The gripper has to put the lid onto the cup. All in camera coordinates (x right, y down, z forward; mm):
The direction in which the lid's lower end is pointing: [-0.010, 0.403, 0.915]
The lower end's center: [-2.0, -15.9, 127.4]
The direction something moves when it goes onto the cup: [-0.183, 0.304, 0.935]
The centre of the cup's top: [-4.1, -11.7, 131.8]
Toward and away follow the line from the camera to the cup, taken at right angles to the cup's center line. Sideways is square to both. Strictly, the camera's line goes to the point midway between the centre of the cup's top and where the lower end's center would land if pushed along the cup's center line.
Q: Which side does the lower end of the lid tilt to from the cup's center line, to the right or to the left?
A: Right

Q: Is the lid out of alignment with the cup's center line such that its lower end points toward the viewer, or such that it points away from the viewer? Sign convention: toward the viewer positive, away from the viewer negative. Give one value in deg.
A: 2

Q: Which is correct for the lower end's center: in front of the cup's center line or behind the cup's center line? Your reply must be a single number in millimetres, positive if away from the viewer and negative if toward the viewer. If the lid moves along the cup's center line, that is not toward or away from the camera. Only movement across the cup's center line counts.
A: 2.8
